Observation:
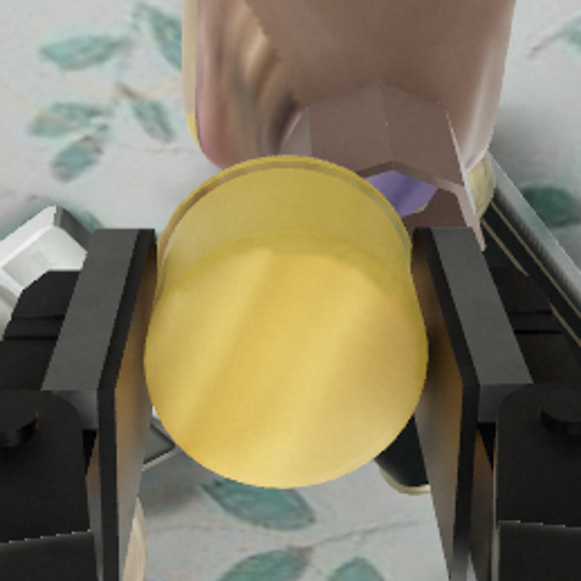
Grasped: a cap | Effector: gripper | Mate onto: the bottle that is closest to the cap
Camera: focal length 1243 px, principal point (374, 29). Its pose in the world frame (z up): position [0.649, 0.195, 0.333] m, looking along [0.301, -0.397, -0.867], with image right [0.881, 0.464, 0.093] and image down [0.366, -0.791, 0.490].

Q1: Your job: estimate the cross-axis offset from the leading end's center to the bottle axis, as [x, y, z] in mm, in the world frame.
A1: [11.6, 5.6, 0.0]
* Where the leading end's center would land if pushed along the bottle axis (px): (283, 249)
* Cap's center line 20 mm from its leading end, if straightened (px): (290, 399)
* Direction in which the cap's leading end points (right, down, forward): [-0.08, -0.24, 0.97]

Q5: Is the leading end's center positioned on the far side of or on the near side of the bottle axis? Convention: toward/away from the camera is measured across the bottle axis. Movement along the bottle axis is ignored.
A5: Near side

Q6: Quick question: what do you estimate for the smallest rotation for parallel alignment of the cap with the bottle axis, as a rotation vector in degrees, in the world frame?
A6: [13, 8, 0]
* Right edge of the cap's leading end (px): (415, 263)

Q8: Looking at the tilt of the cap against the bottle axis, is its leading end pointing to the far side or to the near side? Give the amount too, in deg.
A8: Far side, 15 deg

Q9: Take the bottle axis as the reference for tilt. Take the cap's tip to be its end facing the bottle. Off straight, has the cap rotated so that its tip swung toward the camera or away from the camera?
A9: Away from the camera

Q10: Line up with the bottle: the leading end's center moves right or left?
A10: Right

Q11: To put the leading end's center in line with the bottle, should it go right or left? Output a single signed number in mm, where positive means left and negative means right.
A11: -12.9
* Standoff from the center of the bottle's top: 5.6 mm
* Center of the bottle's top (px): (383, 246)
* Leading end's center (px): (284, 278)
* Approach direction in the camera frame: [-0.09, -0.49, 0.87]

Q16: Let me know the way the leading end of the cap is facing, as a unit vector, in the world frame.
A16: [0.13, -0.23, -0.96]

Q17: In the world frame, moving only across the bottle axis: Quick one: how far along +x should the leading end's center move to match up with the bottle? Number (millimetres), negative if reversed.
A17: 11.6

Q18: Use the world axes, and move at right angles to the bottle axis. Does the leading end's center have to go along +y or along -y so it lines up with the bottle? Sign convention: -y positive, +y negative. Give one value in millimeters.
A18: -5.6
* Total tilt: 15 deg
